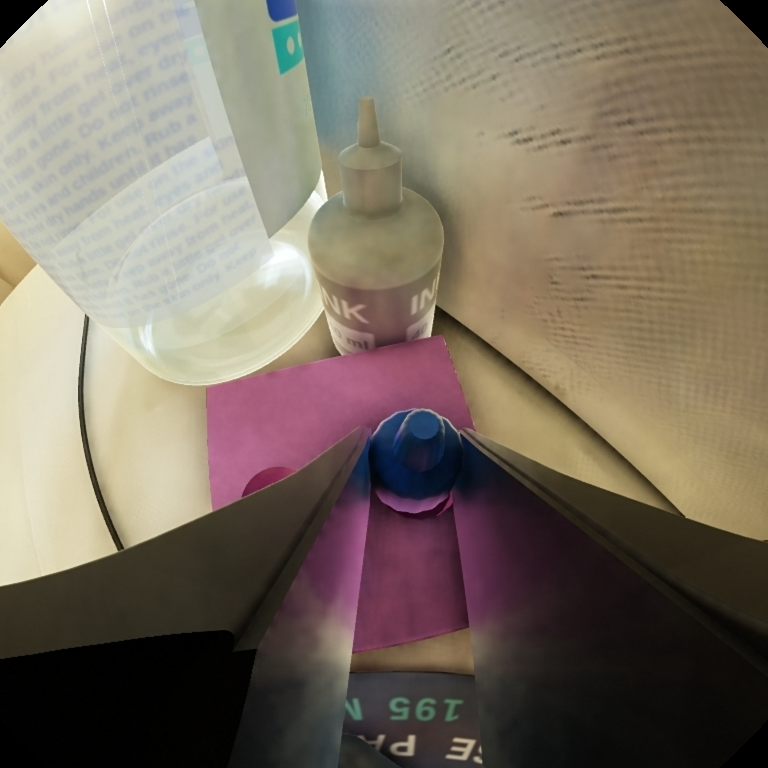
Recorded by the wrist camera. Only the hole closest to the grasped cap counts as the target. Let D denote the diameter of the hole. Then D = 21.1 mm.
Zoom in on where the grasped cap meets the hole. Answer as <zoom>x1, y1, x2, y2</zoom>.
<zoom>320, 410, 500, 590</zoom>
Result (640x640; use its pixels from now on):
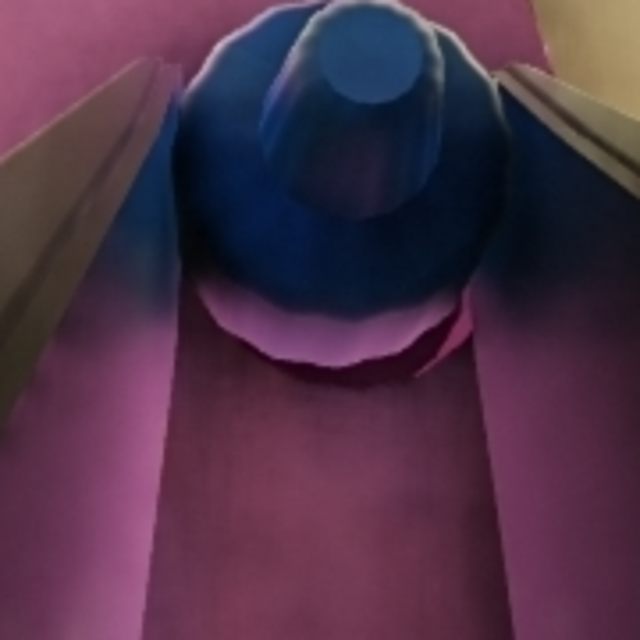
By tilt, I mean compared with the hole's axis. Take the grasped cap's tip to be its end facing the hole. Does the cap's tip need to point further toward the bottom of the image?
No
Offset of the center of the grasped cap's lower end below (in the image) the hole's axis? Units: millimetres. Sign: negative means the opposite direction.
0
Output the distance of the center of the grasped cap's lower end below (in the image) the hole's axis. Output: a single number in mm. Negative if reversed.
0
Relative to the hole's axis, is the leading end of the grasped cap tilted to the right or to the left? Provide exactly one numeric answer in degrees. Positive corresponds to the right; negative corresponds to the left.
-1
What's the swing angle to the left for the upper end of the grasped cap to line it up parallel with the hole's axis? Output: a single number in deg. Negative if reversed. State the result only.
1
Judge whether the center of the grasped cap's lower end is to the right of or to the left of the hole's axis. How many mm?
Left, 2 mm
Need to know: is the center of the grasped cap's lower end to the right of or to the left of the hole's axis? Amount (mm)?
Left, 2 mm
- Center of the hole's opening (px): (351, 238)
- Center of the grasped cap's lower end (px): (329, 210)
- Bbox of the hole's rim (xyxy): [198, 93, 502, 390]
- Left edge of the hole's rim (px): (198, 240)
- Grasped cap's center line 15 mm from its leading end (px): (347, 142)
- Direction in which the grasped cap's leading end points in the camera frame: [0.01, 0.46, 0.89]
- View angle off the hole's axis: 11°
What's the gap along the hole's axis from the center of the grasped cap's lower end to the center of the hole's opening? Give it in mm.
Hard to tell when looking along the axis: roughly 5 to 16 mm. A side view would settle it.
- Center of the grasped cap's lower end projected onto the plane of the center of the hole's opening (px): (323, 235)
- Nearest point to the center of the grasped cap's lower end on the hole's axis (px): (360, 214)
